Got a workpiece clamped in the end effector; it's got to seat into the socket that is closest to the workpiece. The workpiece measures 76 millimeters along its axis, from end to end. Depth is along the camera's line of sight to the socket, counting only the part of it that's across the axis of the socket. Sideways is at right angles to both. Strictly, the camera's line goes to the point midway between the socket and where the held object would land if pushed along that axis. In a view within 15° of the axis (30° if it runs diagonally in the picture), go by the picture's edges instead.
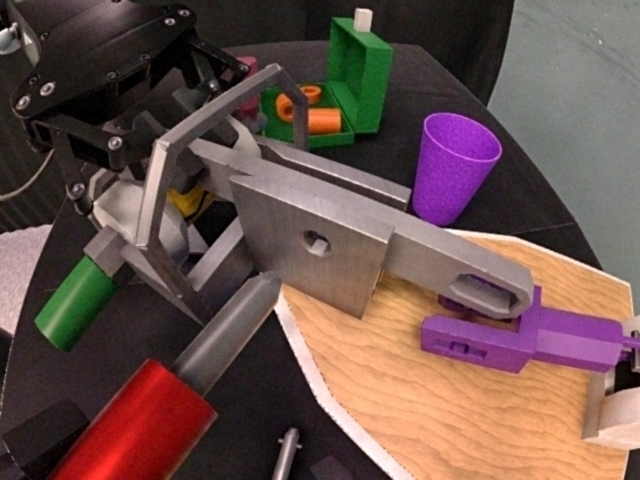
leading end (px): (274, 277)
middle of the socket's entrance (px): (316, 243)
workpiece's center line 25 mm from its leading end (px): (208, 356)
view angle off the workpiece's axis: 58 degrees
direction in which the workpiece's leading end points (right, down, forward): [0.46, -0.57, 0.68]
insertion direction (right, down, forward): [0.47, -0.71, 0.53]
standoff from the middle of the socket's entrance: 19.3 mm
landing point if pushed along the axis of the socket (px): (313, 222)
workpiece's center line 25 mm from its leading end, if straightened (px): (214, 364)
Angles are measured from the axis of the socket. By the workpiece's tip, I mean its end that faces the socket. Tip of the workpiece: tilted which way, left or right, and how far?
4° to the right
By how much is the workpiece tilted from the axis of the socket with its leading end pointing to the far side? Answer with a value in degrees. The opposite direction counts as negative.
+11
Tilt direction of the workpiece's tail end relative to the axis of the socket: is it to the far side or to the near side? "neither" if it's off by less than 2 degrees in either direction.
near side
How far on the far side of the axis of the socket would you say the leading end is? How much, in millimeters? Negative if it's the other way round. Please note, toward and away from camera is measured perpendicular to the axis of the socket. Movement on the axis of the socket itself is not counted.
-8.4
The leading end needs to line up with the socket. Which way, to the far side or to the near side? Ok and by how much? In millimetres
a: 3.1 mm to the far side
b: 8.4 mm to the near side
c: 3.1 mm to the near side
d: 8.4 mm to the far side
d
